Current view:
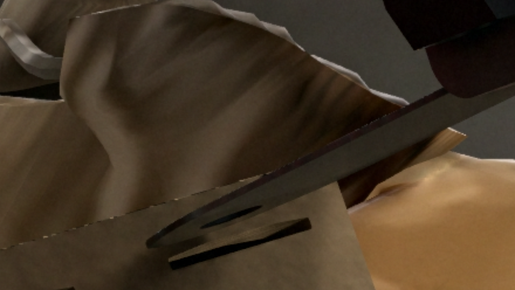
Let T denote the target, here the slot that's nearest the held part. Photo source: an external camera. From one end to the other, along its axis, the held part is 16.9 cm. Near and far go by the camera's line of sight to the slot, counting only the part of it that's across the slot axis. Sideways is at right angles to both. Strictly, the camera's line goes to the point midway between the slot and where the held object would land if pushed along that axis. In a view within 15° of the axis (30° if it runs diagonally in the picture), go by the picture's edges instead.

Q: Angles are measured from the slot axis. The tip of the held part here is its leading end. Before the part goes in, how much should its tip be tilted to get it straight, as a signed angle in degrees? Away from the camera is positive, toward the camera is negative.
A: +3°

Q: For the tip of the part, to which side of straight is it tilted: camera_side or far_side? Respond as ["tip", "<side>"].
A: ["tip", "camera_side"]

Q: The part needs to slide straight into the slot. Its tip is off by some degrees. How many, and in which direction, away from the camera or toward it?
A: 3 degrees, toward the camera.

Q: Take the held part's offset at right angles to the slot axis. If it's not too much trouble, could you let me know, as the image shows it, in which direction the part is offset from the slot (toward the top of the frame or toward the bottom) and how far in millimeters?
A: Toward the top of the frame, 4 mm

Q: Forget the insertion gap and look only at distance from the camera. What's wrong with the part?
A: Too close to the camera.

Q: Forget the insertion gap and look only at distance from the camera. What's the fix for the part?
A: Move it away from the camera.
